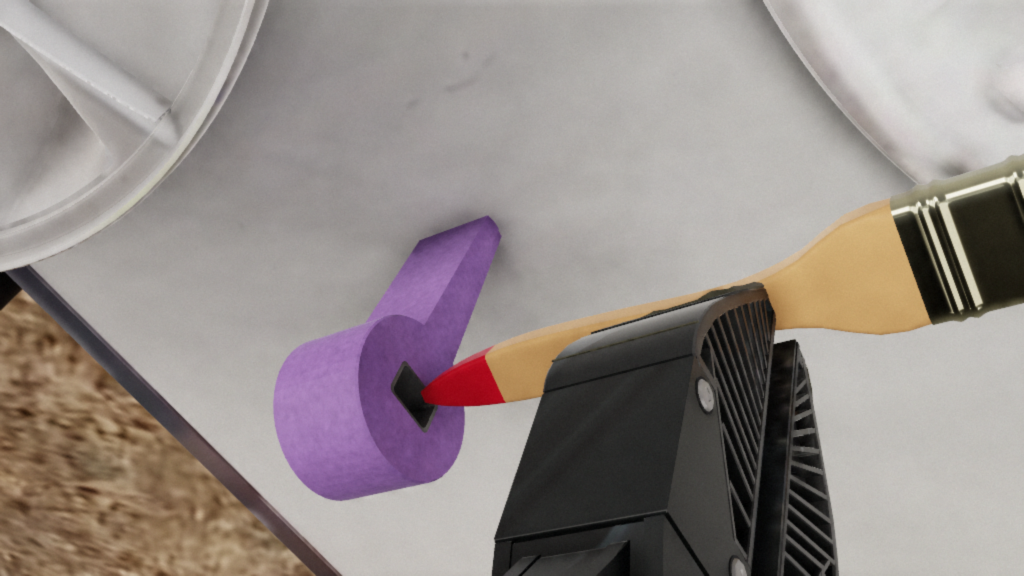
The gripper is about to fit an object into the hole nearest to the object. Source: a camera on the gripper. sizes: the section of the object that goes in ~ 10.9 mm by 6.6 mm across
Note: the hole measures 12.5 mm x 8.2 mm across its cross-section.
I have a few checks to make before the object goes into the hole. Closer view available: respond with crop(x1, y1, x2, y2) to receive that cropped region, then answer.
crop(350, 300, 550, 500)
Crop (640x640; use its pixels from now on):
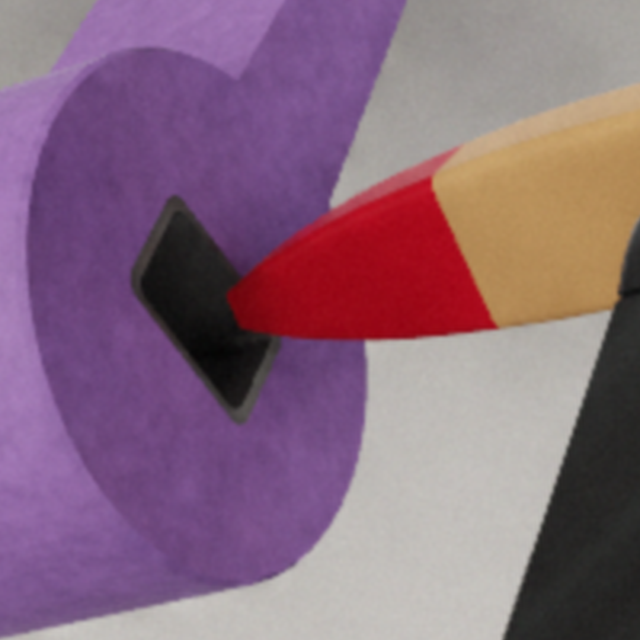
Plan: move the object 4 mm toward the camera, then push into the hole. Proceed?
Not yet. Twist the object 17 degrees counterclockwise, as seen from its back end. Then make that move, and guide it straight in.
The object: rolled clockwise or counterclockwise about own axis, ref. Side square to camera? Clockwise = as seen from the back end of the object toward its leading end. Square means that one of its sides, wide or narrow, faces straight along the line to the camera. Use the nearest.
Counterclockwise
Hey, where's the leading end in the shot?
(246, 300)
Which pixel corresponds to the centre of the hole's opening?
(207, 309)
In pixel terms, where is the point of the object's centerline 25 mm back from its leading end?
(548, 218)
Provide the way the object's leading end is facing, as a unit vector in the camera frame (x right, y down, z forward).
[-0.83, 0.27, 0.49]
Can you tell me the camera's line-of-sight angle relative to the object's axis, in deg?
54 degrees
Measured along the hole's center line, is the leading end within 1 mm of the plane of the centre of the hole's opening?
Yes
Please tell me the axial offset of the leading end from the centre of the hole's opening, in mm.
0 mm
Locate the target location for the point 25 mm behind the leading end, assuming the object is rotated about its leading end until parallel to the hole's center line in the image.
(548, 219)
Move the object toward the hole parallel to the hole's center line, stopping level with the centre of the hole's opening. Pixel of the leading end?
(243, 301)
